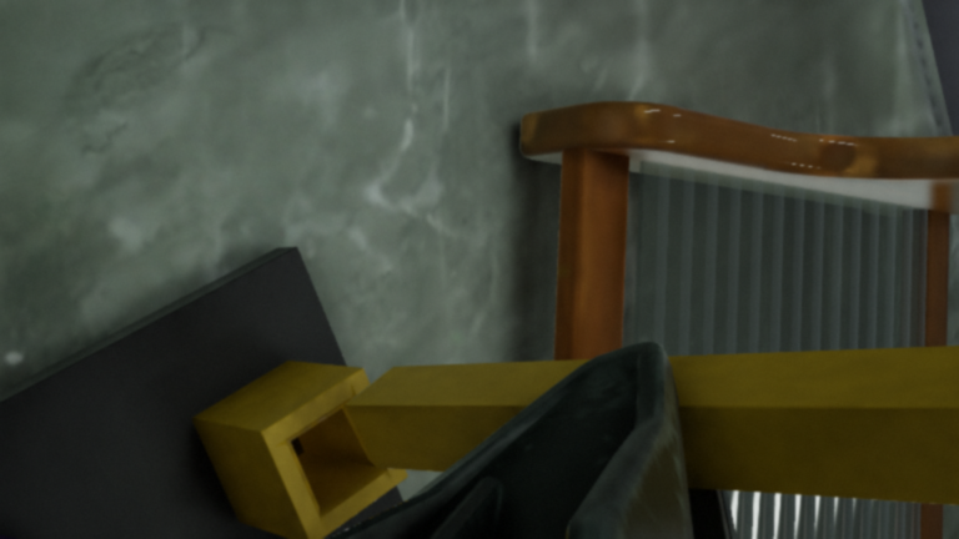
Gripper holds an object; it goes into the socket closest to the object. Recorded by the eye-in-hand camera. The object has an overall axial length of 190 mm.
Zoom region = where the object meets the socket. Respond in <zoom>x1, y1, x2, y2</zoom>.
<zoom>190, 170, 530, 510</zoom>
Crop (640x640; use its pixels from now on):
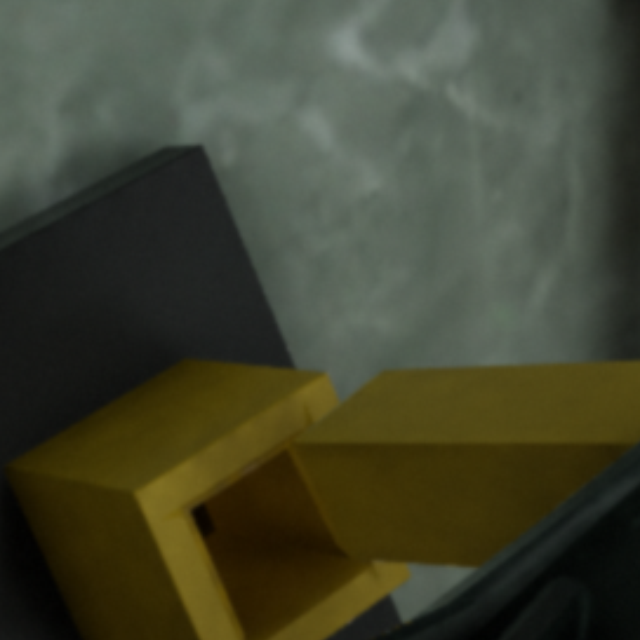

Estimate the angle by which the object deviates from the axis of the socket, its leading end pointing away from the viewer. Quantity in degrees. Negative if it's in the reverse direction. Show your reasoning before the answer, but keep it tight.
If it were straight, the object would be seen about 35° from end-on
It's seen about 38° from end-on
Its tail end leans 38 - 35 = 3° away from the viewer, so its leading end points toward the viewer
Final answer: -3

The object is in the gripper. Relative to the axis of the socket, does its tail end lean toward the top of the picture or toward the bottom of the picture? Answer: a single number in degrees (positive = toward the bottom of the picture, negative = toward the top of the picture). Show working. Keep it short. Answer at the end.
Leading end at [351, 463]
30 mm back along its center line: [554, 466]
If it were straight, that would be at [537, 492]
The difference has a component of 29.0 px toward the top of the picture
At about 10.99 px/mm, that's 29.0 / 10.99 = 2.6 mm
Its tail end leans asin(2.6 / 30) = 5° that way, so its leading end points toward the bottom of the picture
Final answer: -5

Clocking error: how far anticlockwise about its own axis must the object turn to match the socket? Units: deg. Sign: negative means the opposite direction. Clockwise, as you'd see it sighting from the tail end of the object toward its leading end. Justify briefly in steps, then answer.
Across its leading end, its midline runs from [324, 410] to [378, 516]
Matched to the socket, that would run from [326, 407] to [375, 519]
So it's rolled about 4° anticlockwise
Final answer: -4

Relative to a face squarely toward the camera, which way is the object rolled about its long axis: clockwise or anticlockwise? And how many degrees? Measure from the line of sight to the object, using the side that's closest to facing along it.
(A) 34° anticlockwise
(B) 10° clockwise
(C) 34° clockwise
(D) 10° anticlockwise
A

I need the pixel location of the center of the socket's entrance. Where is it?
[279, 537]

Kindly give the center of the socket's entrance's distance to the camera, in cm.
23.5 cm

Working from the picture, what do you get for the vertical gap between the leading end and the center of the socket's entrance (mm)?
12.2 mm

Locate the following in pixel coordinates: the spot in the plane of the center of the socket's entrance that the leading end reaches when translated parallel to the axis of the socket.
[286, 453]
